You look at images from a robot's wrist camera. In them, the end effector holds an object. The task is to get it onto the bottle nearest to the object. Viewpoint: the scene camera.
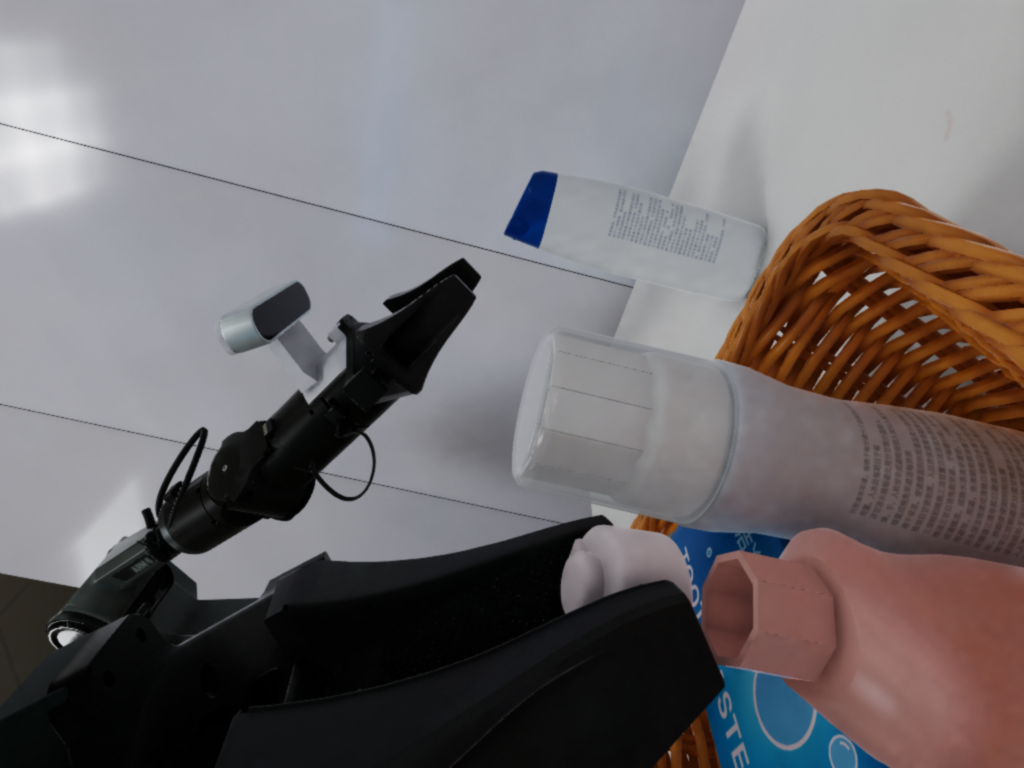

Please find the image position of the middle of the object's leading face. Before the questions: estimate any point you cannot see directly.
[658, 598]
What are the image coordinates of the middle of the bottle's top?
[727, 607]
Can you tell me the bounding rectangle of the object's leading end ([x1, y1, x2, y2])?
[628, 533, 695, 670]
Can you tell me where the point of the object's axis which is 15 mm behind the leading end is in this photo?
[589, 590]
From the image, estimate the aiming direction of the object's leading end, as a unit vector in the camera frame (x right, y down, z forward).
[0.95, 0.19, 0.24]
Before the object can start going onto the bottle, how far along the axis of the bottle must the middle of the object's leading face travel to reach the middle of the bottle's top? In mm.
6.6 mm
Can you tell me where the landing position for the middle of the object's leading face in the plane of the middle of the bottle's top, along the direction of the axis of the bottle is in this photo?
[689, 604]
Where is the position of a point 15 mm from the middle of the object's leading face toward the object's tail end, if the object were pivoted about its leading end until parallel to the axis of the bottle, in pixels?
[586, 584]
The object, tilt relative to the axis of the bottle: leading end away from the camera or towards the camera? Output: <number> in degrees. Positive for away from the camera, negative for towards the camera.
7
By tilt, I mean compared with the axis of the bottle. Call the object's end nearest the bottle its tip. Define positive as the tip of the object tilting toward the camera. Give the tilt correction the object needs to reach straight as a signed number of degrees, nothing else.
7
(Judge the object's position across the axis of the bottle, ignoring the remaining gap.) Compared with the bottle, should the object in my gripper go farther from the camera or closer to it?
It should go closer to the camera.
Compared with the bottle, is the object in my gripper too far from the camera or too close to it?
It's too far from the camera.
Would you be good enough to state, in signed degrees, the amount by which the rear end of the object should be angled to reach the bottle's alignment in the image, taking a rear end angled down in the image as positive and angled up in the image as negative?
-4°
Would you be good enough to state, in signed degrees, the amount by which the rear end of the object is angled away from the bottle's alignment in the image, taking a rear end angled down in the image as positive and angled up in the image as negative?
+4°
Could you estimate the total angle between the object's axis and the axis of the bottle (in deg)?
8°
